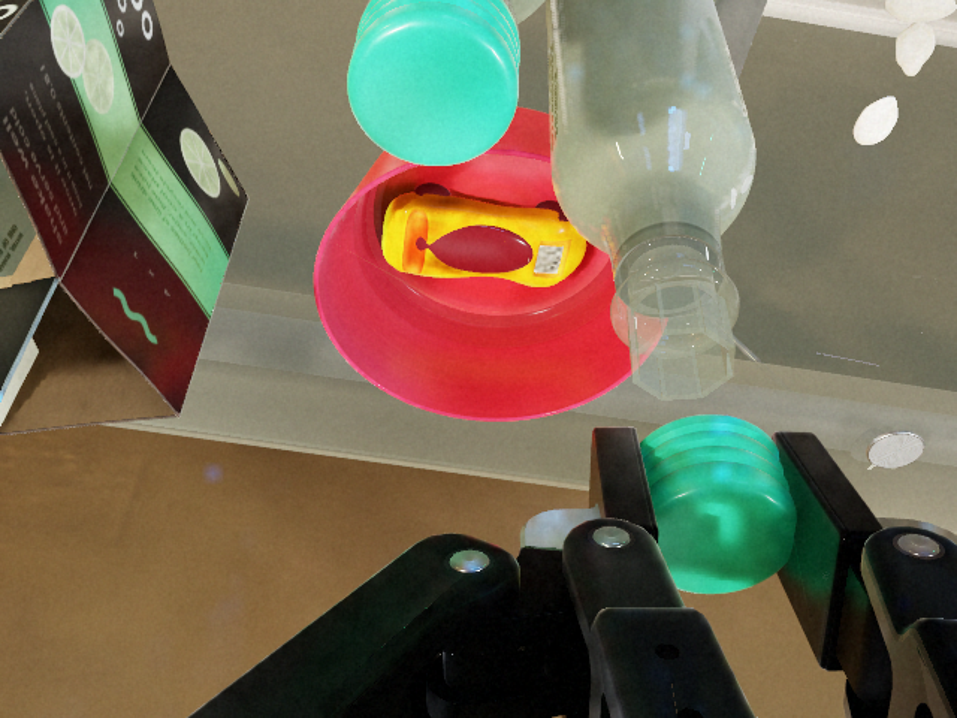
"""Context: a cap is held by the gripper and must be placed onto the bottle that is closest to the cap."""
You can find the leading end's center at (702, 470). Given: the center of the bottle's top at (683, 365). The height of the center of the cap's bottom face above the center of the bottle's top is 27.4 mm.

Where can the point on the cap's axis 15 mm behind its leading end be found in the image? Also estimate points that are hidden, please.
(715, 535)

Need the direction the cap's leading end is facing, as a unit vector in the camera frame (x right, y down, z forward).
[0.05, -0.59, 0.81]

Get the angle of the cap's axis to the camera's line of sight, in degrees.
43°

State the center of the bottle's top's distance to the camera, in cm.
19.0 cm

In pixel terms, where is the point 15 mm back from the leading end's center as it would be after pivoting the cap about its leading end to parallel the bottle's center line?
(714, 544)

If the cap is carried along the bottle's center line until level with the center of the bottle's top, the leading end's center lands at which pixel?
(684, 356)

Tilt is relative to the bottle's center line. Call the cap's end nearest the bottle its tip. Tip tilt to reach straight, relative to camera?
8° toward the camera.

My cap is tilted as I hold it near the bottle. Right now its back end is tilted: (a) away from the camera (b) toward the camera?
b

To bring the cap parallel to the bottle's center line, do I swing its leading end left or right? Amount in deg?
right, 2°

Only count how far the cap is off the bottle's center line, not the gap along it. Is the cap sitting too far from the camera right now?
No

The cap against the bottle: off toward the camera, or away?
toward the camera
